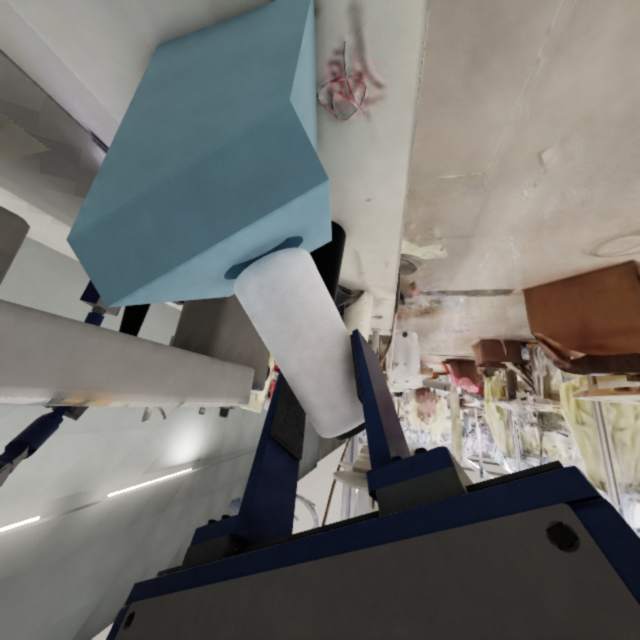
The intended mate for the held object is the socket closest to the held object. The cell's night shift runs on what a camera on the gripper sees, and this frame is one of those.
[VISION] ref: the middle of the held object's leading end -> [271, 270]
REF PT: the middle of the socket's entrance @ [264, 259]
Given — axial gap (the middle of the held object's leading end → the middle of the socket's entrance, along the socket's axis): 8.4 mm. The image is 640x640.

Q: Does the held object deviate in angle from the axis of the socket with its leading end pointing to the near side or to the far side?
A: Far side
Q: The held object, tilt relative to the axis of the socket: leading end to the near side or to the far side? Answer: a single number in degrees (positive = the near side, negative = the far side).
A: -12.5
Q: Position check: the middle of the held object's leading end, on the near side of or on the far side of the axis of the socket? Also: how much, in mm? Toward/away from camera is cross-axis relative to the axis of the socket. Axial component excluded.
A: Hard to tell from this view: somewhere between 2.0 mm to the near side and 11.0 mm to the far side. A closer look or another angle would help.
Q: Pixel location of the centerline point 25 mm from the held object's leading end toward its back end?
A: [288, 302]
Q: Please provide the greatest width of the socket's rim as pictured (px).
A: 88
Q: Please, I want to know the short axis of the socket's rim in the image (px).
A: 20
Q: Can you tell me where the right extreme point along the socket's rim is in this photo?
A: [303, 239]
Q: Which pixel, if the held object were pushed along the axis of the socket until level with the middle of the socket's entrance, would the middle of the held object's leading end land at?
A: [265, 259]
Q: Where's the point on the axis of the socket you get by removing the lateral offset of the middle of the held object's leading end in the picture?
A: [270, 270]
